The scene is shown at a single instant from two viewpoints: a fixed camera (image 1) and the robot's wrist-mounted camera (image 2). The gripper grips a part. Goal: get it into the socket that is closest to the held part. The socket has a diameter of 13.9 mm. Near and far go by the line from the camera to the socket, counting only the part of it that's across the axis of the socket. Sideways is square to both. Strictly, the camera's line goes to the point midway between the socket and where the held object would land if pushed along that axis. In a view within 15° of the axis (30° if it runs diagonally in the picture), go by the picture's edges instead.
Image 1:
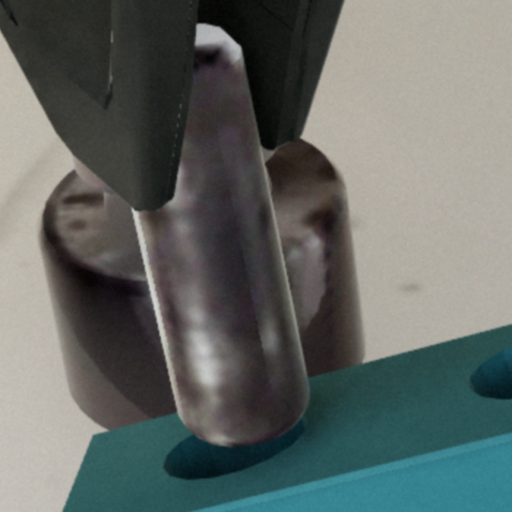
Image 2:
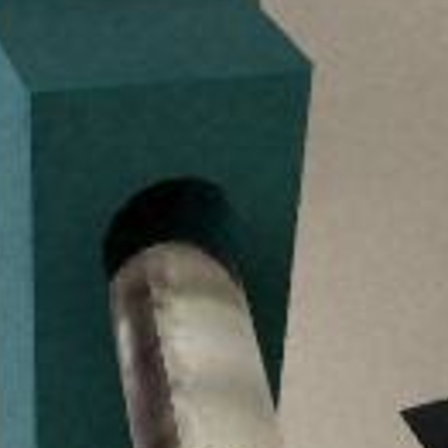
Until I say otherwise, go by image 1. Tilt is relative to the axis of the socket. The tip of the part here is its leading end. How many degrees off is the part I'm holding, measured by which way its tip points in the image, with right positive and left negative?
-8°
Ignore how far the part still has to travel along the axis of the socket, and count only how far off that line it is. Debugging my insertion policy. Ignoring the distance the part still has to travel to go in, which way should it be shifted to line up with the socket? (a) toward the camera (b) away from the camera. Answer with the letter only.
b
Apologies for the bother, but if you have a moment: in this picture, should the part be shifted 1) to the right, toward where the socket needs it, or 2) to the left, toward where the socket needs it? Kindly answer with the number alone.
2
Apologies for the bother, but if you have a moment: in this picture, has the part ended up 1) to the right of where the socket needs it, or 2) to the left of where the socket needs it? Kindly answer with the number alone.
1
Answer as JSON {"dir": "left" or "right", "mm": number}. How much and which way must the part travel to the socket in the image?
{"dir": "left", "mm": 1.9}
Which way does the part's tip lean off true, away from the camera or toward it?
Away
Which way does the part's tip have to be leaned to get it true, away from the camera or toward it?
Toward
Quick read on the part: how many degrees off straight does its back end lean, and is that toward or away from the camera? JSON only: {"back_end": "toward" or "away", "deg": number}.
{"back_end": "toward", "deg": 12}
